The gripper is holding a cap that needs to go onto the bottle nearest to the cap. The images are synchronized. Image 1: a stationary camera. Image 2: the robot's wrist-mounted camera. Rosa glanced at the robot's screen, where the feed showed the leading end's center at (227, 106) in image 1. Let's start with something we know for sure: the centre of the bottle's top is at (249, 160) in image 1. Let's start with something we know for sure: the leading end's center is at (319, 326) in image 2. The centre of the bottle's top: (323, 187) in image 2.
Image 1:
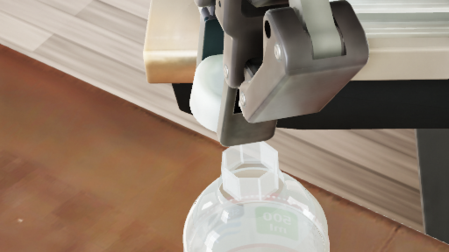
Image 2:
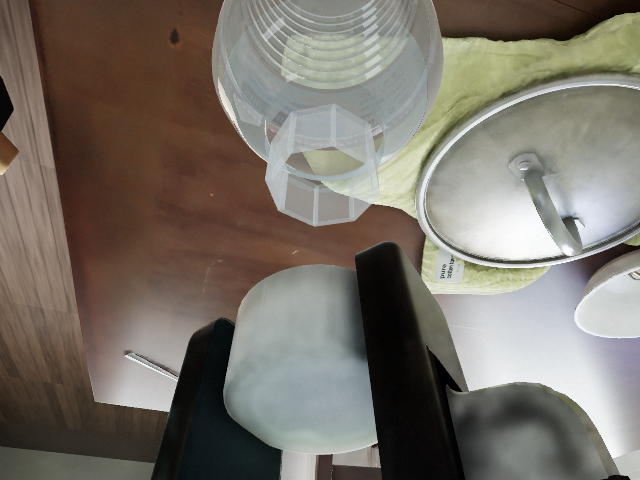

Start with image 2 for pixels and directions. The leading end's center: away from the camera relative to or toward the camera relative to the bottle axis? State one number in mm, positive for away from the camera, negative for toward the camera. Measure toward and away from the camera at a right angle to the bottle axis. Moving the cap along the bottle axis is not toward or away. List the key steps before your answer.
Image 2: leading end at (319, 326), bottle at (323, 187)
Image 1: leading end at (227, 106), bottle at (249, 160)
Let g be the gap along the axis, d the offset away from image 2's camera, and s the offset to the right in image 2
s ≈ 0.0 mm
In image 2 it looks 25.1 mm out along the axis: 0.67 g + 0.74 d = 25.1
In image 1 it looks -7.3 mm across the axis (right is positive): -0.94 d - 0.34 s = -7.3
Solving: g = 28.9 mm, d = 7.8 mm
Answer: +7.8

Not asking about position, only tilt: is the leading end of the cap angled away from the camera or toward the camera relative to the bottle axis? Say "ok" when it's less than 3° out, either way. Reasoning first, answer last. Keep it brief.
Leading end at (319, 326)
10 mm back along its center line: (319, 372)
If it were straight, that would be at (318, 379)
The difference has a component of 5.3 px toward the camera
At about 2.54 px/mm, that's 5.3 / 2.54 = 2.1 mm
Its tail end leans asin(2.1 / 10) = 12° that way, so its leading end points away from the camera
Answer: Away
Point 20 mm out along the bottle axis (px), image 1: (247, 125)
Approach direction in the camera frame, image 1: [0.07, 0.71, 0.70]
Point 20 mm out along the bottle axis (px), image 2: (321, 261)
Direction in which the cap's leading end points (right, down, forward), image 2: [0.01, -0.60, 0.80]
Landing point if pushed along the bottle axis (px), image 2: (322, 212)
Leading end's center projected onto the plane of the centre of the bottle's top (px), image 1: (231, 157)
